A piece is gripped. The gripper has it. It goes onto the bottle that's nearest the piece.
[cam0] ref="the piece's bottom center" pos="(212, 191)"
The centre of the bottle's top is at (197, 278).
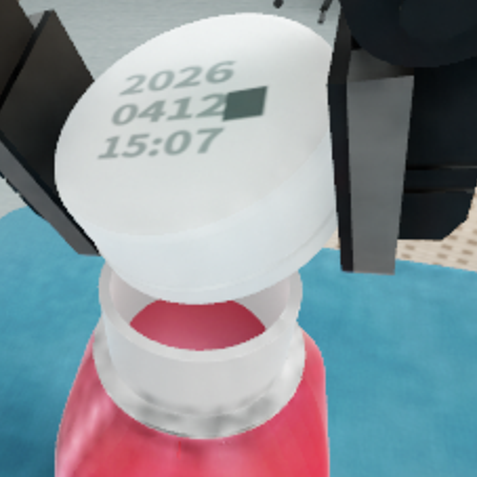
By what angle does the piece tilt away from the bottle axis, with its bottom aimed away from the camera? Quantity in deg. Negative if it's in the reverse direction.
15
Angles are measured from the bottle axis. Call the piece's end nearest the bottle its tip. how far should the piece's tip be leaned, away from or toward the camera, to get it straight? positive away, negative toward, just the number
-15°
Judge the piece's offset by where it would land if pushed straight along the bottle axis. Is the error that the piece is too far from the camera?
Yes
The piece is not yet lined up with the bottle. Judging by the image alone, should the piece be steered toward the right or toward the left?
Toward the left
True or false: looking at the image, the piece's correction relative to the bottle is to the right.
False
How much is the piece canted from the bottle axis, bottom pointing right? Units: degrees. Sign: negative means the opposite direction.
16
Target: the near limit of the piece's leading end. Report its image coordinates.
(220, 303)
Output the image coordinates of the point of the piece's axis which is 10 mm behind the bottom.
(195, 147)
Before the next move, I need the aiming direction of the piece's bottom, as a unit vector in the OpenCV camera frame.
[0.40, 0.48, 0.78]
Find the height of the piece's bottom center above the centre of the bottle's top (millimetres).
13.0
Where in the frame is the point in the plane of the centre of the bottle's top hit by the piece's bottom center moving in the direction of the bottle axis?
(209, 251)
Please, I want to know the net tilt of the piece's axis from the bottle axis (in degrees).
22
